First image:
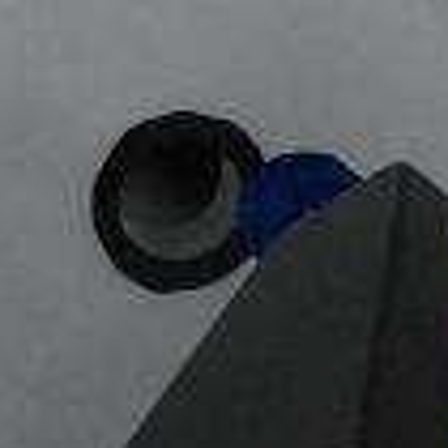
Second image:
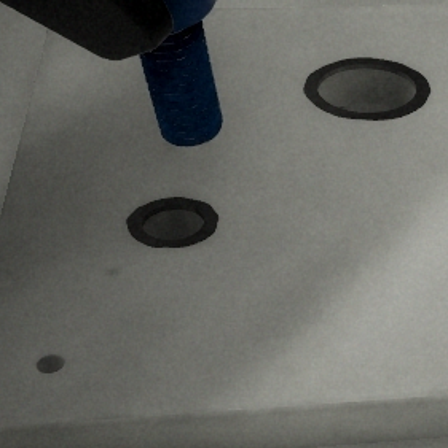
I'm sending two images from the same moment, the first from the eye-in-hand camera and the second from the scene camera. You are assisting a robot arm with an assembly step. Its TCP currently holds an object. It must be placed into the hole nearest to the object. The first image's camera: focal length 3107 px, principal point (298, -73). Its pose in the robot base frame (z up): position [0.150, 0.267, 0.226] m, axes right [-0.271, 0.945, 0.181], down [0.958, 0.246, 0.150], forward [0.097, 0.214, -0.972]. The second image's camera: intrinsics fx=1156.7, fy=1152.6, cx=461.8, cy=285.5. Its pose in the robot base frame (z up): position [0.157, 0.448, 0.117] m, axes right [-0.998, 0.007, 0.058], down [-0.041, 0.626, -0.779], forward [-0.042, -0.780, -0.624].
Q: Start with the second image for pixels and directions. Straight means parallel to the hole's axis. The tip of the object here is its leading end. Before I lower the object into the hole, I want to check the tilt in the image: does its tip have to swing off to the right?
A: No
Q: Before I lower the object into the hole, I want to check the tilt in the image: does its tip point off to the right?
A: Yes
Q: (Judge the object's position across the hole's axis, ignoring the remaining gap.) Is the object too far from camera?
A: No
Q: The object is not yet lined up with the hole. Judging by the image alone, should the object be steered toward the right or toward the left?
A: Toward the left
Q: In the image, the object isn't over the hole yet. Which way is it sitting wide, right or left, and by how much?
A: Right, 4.0 mm
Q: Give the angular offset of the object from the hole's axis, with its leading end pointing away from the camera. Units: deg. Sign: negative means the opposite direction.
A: 12
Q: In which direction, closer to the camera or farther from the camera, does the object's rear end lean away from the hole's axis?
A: closer
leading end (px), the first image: (296, 208)
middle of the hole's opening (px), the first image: (181, 201)
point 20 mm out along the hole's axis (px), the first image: (227, 276)
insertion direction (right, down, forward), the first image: [-0.18, -0.15, 0.97]
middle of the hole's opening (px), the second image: (173, 221)
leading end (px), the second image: (192, 127)
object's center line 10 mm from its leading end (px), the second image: (178, 69)
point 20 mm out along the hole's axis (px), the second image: (158, 100)
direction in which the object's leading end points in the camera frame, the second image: [-0.01, 0.63, 0.78]
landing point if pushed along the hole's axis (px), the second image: (203, 237)
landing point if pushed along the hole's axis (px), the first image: (249, 146)
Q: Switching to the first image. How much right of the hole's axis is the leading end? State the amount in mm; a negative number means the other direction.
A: 4.8
